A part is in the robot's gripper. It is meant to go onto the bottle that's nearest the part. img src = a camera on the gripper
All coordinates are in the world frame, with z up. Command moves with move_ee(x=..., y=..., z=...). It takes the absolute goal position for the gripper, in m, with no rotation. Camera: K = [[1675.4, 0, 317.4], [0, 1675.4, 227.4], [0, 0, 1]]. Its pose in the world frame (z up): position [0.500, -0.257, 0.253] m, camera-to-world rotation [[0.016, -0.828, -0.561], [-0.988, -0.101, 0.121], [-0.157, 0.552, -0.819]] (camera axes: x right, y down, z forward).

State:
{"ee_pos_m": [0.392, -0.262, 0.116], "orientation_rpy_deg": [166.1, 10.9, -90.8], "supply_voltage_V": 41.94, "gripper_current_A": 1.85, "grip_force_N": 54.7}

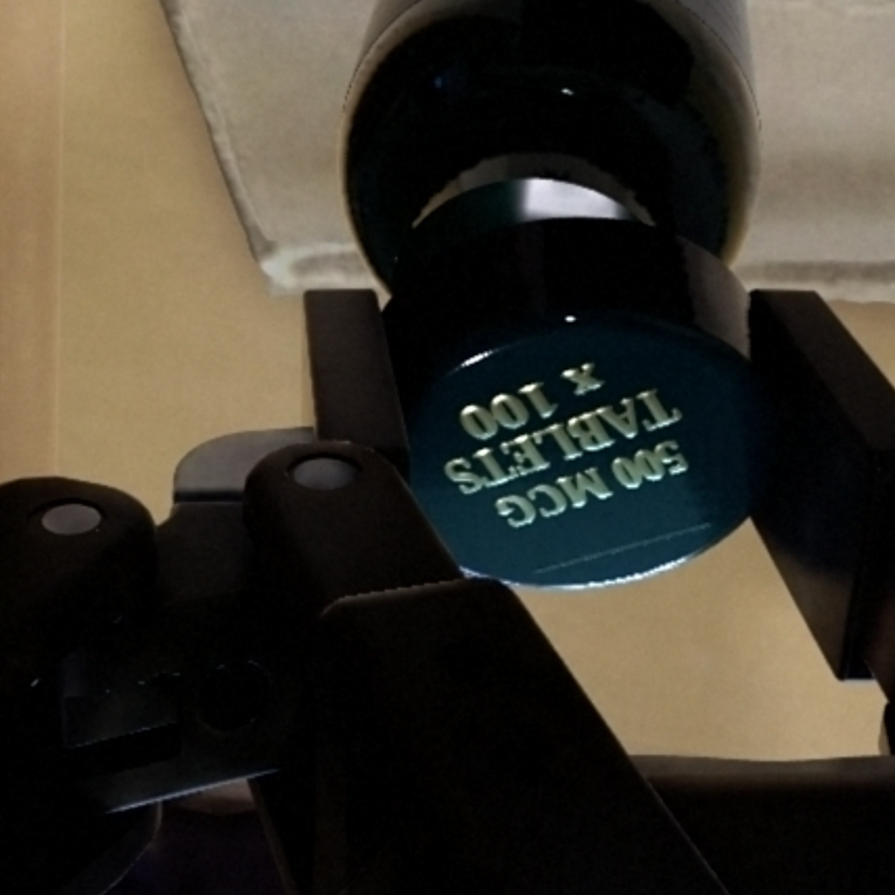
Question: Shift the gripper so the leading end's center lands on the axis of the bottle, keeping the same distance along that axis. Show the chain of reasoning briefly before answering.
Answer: Now at [0.392, -0.262, 0.116]
Move by [0.000, 0.003, 0.000]
x: 0.392 + 0.000 = 0.392
y: -0.262 + 0.003 = -0.259
z: 0.116 + 0.000 = 0.116
Answer: move_ee(x=0.392, y=-0.259, z=0.116)
